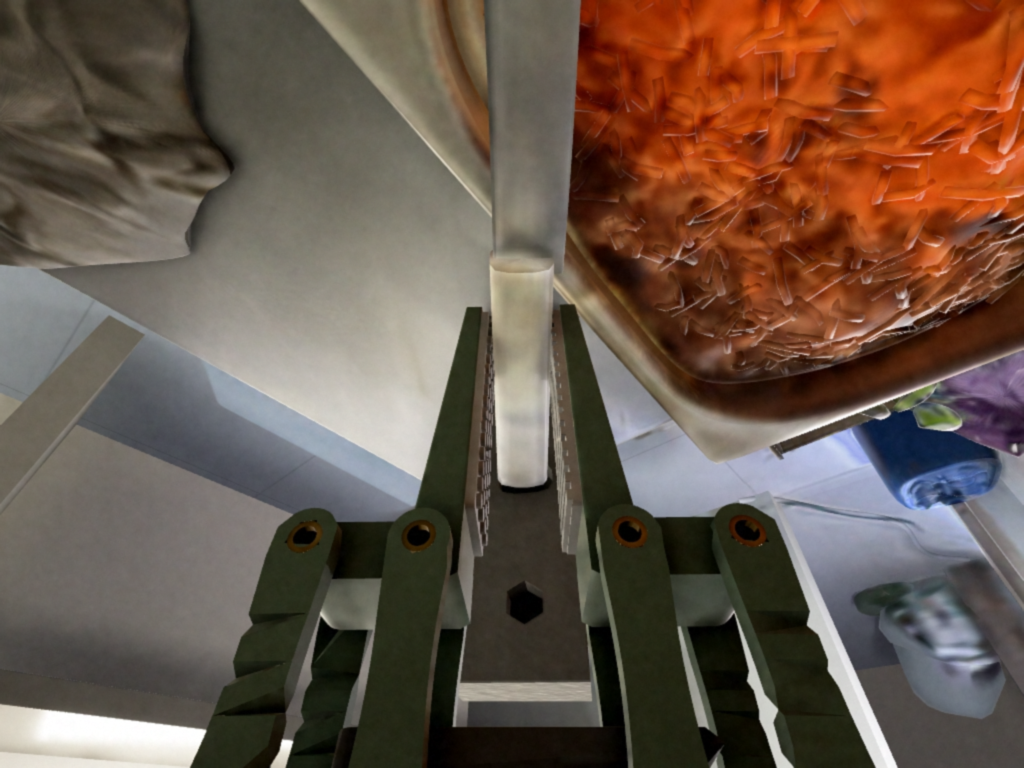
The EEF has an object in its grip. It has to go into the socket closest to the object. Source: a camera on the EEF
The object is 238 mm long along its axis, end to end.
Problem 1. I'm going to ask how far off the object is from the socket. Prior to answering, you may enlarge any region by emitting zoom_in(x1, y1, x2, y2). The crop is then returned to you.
zoom_in(400, 300, 630, 530)
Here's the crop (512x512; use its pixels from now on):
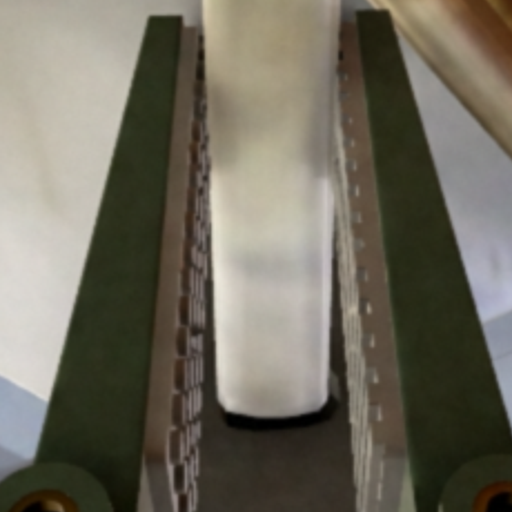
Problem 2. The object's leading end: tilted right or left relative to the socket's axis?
left
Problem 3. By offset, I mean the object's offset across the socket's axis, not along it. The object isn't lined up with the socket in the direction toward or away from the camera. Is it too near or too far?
Too near
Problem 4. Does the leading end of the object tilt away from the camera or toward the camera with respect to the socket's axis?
away
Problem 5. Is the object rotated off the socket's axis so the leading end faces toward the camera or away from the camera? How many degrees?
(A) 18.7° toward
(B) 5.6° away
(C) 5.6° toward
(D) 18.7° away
B
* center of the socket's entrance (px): (278, 395)
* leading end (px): (272, 400)
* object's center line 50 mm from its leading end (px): (271, 255)
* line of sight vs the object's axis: 28.0°
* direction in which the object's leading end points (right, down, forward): [0.02, 0.64, 0.77]
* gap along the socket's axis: 10.7 mm
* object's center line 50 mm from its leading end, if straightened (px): (236, 239)
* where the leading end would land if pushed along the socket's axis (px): (278, 428)
